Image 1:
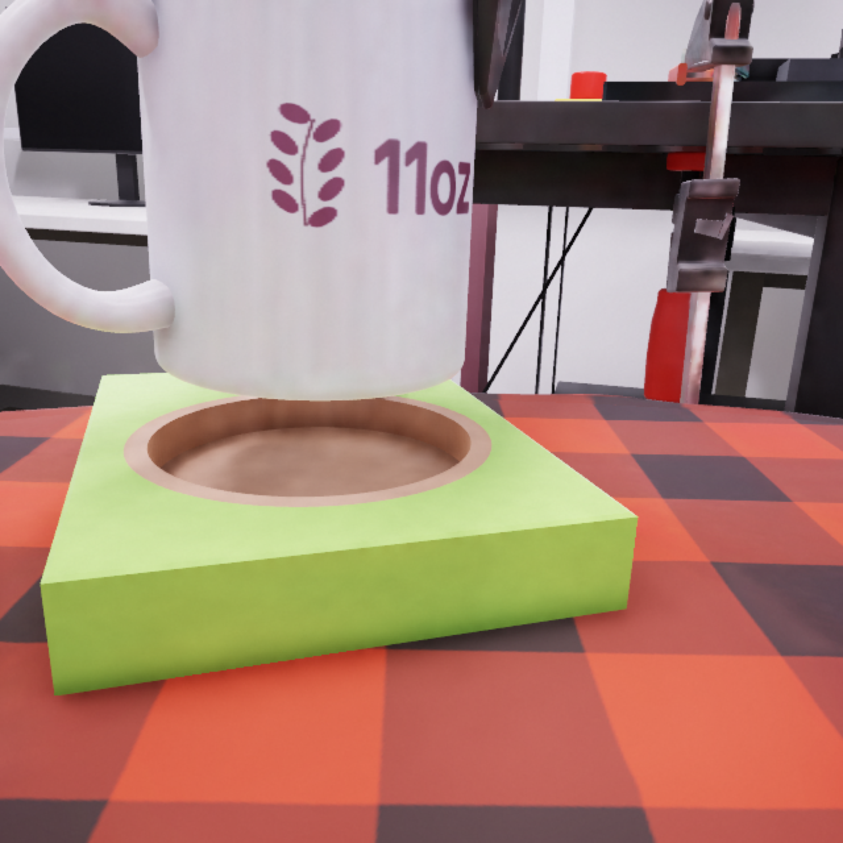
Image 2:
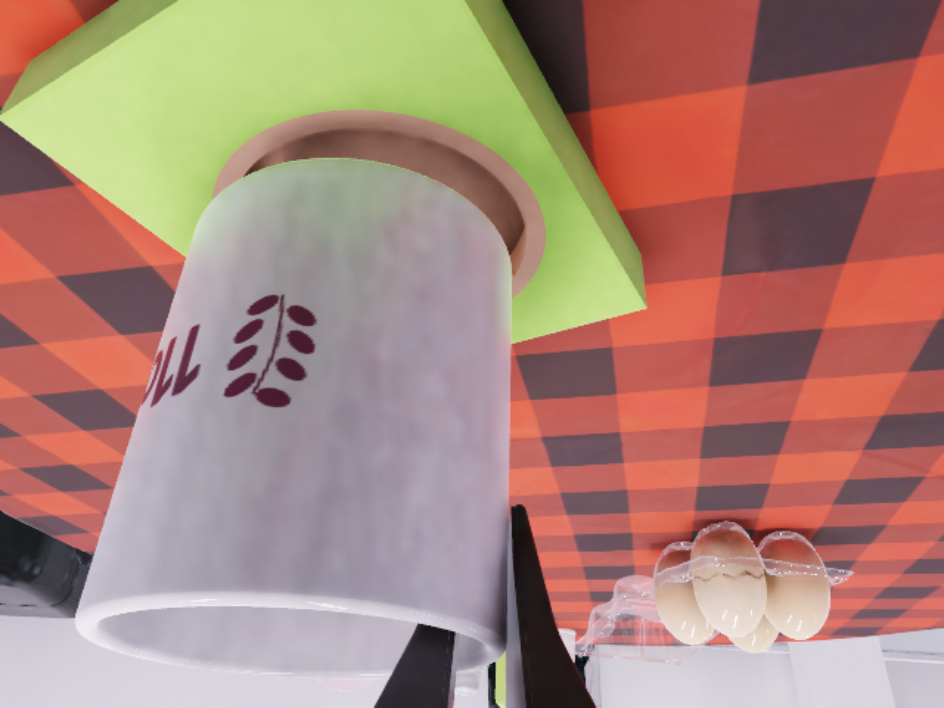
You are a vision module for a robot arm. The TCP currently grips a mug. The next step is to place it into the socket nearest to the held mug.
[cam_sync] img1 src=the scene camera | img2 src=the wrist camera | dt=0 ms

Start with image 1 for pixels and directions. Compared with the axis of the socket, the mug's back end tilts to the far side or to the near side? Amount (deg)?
1° to the near side

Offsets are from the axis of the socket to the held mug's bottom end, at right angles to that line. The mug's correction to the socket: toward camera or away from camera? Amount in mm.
Toward camera, 10.8 mm.

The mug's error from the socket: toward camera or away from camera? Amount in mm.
Away from camera, 10.8 mm.
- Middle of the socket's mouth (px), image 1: [313, 436]
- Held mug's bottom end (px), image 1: [314, 362]
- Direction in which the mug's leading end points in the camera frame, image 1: [-0.05, 0.95, 0.31]
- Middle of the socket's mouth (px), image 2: [380, 242]
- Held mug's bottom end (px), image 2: [357, 267]
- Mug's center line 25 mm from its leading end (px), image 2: [346, 345]
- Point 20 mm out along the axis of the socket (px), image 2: [373, 296]
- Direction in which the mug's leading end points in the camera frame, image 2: [0.02, -0.85, 0.53]
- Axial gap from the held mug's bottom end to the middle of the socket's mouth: 17.9 mm
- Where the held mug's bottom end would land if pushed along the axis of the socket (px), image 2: [365, 217]
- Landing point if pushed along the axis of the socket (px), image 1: [314, 424]

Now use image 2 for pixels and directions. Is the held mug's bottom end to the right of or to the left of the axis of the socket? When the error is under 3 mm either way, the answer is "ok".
Left

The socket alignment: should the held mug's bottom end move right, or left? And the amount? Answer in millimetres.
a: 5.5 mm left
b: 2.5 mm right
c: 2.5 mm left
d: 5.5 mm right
d

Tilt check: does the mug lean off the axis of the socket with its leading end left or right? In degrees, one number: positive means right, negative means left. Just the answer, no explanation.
-1
